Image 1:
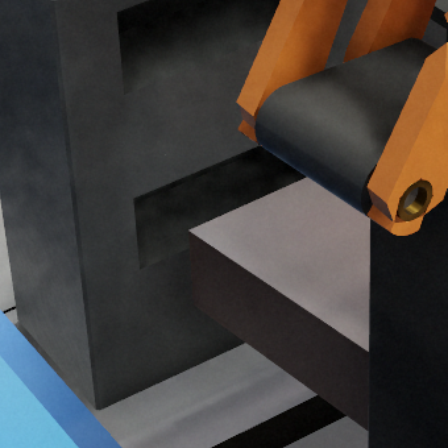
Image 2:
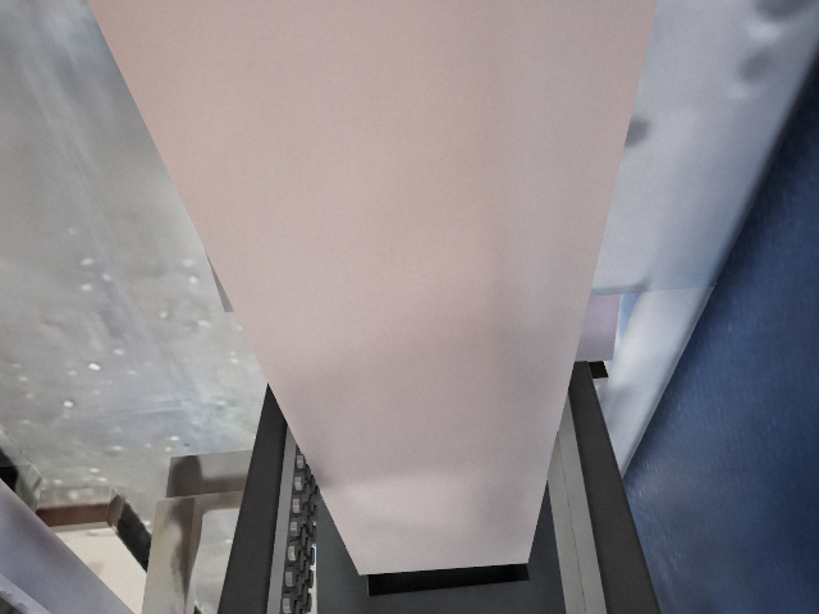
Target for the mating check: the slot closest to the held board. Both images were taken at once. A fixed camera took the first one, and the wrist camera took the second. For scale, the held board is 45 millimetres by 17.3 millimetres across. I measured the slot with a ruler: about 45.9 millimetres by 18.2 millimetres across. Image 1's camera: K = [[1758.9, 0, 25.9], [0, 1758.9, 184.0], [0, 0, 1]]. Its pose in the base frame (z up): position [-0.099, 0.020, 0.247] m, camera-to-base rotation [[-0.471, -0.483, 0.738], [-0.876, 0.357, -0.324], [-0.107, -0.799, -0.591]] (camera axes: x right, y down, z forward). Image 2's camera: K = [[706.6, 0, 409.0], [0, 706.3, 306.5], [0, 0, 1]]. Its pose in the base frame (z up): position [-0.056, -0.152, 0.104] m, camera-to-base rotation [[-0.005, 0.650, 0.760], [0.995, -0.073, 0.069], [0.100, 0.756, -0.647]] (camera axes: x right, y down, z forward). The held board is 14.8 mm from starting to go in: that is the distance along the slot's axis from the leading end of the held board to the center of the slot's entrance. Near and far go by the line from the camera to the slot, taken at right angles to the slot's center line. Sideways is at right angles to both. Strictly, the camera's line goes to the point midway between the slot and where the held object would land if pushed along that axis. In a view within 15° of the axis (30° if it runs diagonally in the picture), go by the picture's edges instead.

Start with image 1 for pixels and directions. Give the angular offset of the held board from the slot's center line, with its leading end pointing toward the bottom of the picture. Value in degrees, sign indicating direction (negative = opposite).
6.6
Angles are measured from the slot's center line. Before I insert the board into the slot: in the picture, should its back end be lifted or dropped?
Dropped
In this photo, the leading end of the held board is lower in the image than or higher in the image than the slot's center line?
Higher
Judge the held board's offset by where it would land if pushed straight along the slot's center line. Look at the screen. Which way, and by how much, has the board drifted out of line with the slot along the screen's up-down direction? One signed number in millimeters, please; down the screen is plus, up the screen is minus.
-1.5 mm
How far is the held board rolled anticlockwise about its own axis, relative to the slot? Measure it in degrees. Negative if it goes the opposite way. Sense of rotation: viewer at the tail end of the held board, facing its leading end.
-3.0
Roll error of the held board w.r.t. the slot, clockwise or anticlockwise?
Clockwise
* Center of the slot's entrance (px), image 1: (232, 193)
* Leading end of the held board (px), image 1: (281, 226)
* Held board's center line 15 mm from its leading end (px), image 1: (331, 257)
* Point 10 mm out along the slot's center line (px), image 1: (260, 217)
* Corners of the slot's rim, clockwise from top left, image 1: (133, 198), (324, 118), (324, 188), (139, 269)
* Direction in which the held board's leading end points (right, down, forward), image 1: [-0.53, -0.39, 0.75]
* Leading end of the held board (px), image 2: (440, 536)
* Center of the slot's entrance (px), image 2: (445, 556)
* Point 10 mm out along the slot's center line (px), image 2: (446, 542)
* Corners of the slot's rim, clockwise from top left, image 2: (364, 533), (516, 519), (529, 580), (367, 596)
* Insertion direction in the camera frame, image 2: [0.00, 0.65, 0.76]
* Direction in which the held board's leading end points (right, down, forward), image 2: [0.07, 0.58, 0.81]
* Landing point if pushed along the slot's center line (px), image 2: (438, 557)
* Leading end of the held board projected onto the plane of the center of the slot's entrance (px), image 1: (240, 190)
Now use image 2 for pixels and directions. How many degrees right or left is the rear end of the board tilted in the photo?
3.6° left.
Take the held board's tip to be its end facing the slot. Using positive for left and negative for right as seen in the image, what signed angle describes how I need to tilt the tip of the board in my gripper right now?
3.6°
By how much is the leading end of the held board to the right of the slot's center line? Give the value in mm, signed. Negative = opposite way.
-1.8
